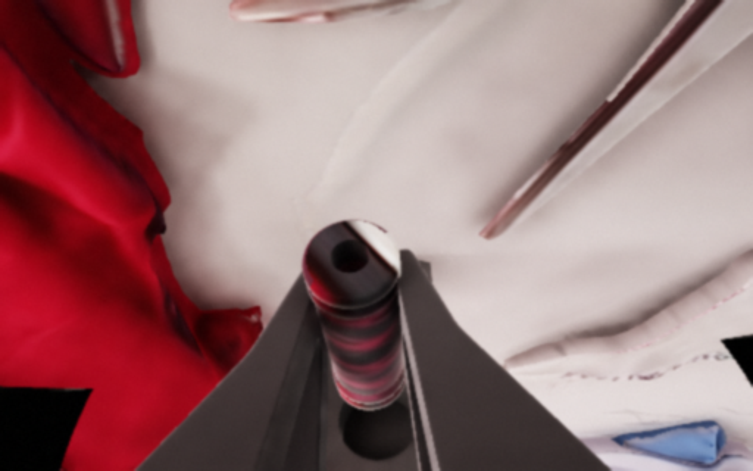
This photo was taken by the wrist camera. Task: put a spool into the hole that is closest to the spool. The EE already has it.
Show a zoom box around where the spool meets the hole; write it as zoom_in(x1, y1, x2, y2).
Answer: zoom_in(200, 161, 510, 471)
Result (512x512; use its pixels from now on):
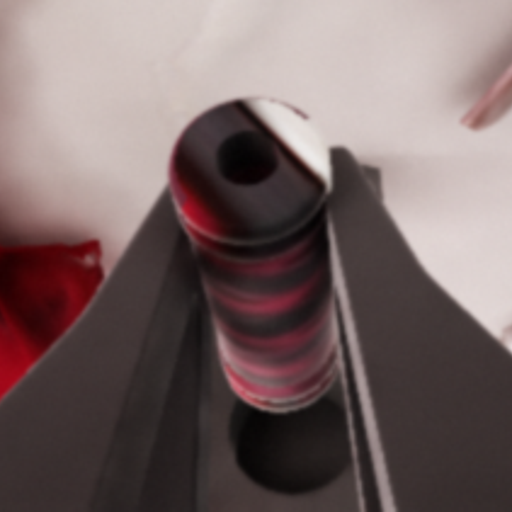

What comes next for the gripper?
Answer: Shift the spool 0.5 cm towards the camera. Then guide it straight in.

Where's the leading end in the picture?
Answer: (281, 356)

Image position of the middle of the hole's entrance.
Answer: (293, 427)

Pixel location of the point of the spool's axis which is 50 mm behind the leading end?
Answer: (250, 178)

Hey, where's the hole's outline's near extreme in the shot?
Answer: (305, 493)

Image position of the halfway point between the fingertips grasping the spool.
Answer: (262, 195)

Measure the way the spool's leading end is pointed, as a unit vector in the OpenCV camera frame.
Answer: [0.06, 0.57, 0.82]

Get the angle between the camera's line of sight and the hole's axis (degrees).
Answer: 21°

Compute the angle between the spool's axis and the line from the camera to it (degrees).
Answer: 23°

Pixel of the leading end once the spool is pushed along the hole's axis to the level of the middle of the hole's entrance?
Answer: (288, 394)

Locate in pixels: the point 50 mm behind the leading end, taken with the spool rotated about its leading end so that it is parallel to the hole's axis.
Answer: (246, 168)
